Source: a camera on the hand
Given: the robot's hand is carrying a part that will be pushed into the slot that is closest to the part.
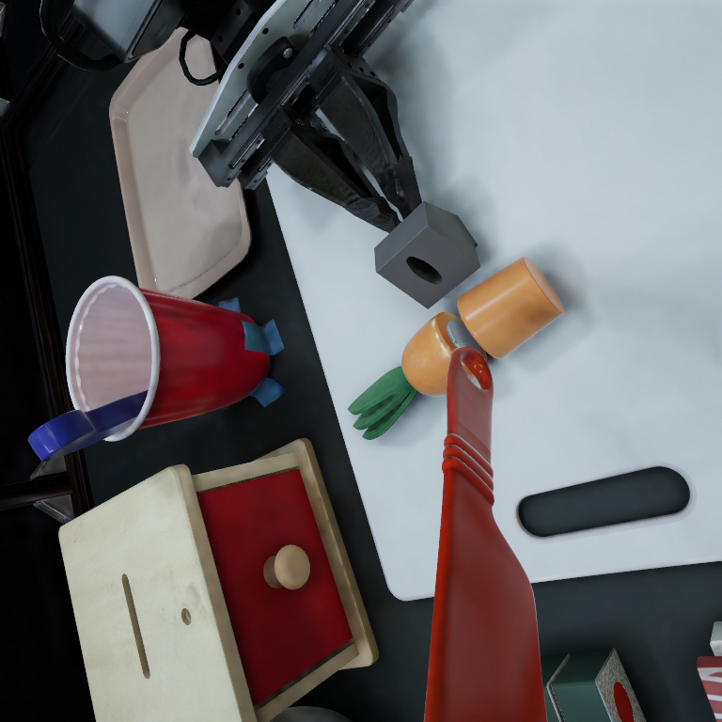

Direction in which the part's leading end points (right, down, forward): [0.15, -0.54, 0.83]
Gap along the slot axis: 67.9 mm
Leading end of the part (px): [470, 354]

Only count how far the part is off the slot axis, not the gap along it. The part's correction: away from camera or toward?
Away from the camera.

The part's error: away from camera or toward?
Toward the camera.
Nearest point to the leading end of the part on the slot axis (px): [440, 368]
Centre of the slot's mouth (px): [424, 270]

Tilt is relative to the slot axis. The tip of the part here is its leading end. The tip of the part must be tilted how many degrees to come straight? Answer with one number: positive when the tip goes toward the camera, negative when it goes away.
+15°

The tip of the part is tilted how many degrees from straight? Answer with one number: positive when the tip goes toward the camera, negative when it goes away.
-15°
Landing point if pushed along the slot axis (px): [449, 257]

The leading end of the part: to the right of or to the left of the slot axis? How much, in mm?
Right, 13.3 mm

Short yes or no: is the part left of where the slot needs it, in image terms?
No

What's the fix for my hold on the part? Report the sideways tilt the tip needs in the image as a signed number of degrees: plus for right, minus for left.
-6°

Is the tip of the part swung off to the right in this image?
Yes.
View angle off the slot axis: 37°
